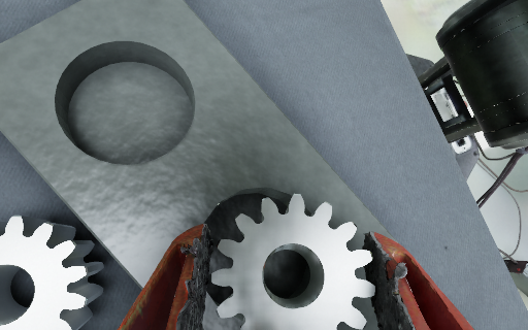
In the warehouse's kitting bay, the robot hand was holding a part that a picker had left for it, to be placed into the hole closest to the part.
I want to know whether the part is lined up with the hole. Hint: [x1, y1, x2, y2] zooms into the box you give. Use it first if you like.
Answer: [140, 70, 400, 330]
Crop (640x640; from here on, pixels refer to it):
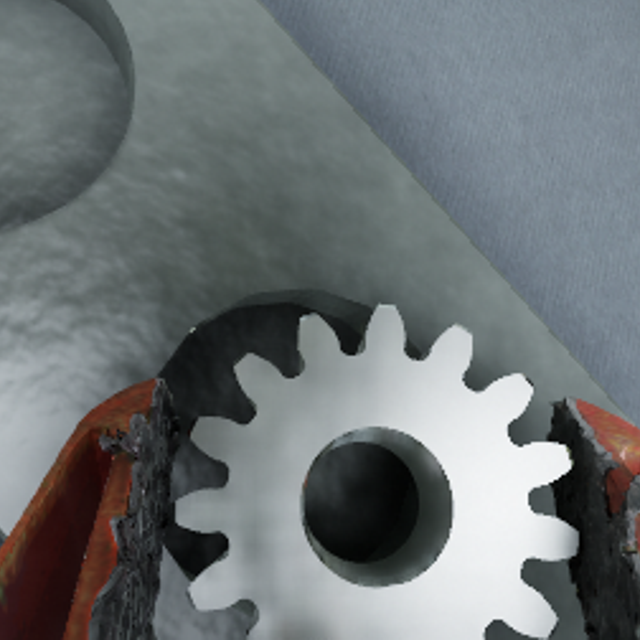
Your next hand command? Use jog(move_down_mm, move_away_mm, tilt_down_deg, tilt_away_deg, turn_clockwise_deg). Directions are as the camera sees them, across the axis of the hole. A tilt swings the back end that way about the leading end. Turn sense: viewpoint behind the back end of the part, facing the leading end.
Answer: jog(-5.4, -7.2, 1, 15, 0)
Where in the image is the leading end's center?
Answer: x=360, y=501
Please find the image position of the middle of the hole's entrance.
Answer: x=302, y=448
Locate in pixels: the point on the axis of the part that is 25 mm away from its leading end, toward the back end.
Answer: x=377, y=505
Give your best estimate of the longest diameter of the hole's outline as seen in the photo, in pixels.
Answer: 332 px
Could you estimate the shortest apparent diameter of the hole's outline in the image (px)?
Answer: 312 px
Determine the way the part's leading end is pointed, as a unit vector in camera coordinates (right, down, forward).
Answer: [0.00, 0.28, 0.96]
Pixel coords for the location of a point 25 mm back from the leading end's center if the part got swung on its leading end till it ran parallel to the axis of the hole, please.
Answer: x=435, y=521
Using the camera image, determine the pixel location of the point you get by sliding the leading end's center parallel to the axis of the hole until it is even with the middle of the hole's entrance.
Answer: x=344, y=497
